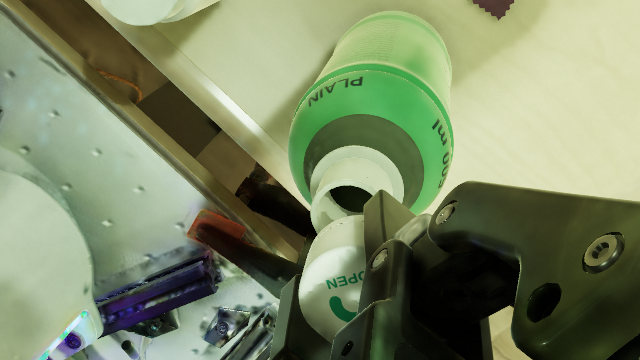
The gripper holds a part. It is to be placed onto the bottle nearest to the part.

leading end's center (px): [361, 265]
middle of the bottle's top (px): [348, 216]
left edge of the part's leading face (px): [309, 252]
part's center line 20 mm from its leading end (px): [355, 299]
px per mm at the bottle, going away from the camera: 2.8
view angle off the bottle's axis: 27.0 degrees
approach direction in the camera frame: [0.17, -0.39, 0.91]
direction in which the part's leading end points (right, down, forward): [0.14, -0.30, 0.94]
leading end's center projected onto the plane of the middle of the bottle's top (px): [371, 223]

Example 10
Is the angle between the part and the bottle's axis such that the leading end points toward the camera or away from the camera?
away

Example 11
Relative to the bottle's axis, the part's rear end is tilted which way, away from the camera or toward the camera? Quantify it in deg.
toward, 5.4 degrees

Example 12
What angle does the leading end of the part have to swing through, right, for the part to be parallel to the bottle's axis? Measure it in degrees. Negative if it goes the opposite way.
0.5
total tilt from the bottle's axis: 5.4 degrees
